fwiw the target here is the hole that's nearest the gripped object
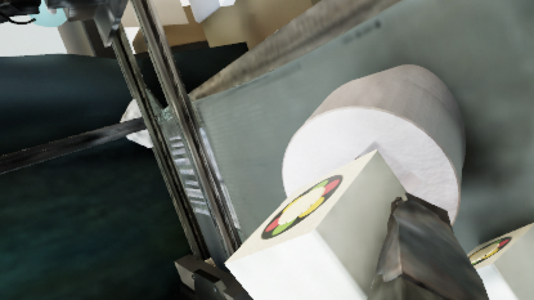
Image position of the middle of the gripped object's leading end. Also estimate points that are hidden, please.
(353, 197)

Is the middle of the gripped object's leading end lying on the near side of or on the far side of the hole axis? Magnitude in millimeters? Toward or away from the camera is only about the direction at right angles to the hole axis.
Near side, 20.5 mm

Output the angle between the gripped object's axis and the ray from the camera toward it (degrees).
45°

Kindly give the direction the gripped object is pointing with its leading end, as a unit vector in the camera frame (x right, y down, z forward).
[0.46, -0.47, 0.75]

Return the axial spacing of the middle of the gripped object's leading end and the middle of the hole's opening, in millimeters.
33.4 mm

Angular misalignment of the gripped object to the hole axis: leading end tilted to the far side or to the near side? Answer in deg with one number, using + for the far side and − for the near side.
-6

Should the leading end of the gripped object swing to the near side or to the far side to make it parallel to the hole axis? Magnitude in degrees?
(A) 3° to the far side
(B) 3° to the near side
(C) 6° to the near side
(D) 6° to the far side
D

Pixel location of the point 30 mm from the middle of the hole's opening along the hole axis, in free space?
(345, 238)

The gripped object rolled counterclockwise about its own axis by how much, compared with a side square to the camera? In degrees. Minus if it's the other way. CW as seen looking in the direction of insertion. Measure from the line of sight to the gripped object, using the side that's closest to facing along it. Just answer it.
-23

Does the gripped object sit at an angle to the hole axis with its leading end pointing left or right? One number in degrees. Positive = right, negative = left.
9

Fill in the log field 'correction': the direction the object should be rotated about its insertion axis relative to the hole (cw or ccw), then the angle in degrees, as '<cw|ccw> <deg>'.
ccw 13

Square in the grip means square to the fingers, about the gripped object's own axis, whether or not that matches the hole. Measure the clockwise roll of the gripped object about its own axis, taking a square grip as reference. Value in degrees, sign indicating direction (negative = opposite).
11

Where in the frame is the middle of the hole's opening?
(365, 191)
